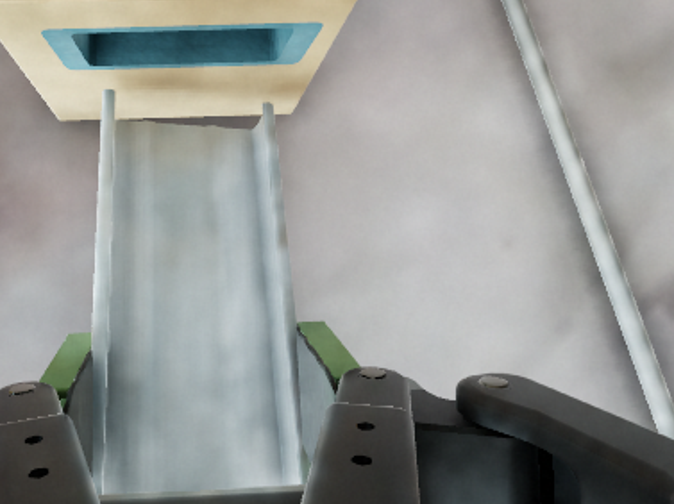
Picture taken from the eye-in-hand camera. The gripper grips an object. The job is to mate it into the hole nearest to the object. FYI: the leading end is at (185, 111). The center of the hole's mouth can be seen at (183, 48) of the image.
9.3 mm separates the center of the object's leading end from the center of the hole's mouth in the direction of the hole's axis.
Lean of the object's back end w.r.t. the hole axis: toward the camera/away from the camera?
toward
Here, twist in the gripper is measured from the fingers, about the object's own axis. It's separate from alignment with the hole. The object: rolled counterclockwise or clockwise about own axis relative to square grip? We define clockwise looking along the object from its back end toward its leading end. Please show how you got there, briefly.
Across its leading end, its midline runs from (101, 104) to (265, 117)
Square in the fingers, that would run from (101, 114) to (269, 108)
So it's rolled about 12° clockwise
So: clockwise
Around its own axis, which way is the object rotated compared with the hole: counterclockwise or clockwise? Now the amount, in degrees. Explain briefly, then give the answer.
Across its leading end, its midline runs from (101, 104) to (265, 117)
Matched to the hole, that would run from (101, 113) to (269, 109)
So it's rolled about 11° clockwise
So: clockwise, 11°
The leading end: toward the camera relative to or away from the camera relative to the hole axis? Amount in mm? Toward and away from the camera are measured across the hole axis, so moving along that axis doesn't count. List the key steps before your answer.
Leading end at (185, 111), hole at (183, 48)
Gap along the axis ≈ 9.3 mm
Pushed straight in, it lands at (184, 81)
Its miss has a component of 32.5 px away from the camera
Scale that way ≈ 1.35 px/mm
Offset = 32.5 / 1.35 = 24.1 mm
So: away, 24.1 mm
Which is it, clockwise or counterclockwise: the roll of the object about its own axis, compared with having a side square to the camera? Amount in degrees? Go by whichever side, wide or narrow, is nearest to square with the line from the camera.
clockwise, 12°
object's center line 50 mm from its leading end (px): (190, 280)
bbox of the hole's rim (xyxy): [70, 27, 294, 66]
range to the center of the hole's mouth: 15.6 cm
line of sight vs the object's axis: 59°
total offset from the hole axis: 24.1 mm
